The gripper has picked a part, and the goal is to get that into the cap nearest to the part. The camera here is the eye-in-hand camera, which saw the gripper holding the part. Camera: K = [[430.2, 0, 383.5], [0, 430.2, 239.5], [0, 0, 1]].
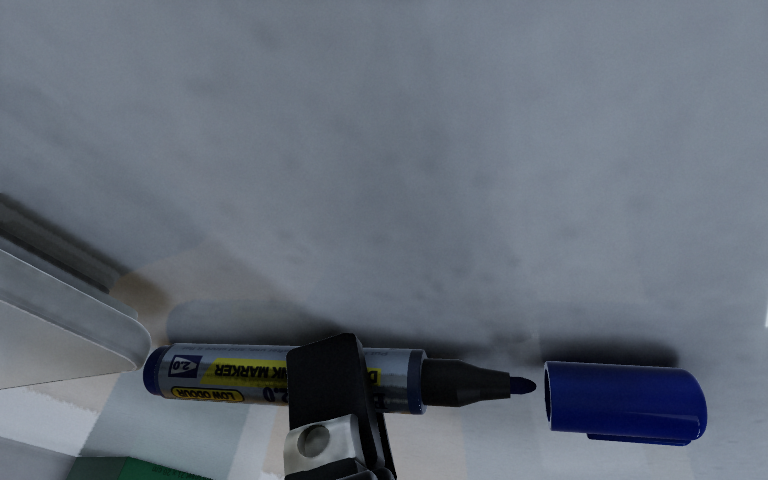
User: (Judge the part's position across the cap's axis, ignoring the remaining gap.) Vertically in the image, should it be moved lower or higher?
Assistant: Lower

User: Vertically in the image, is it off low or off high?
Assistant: High
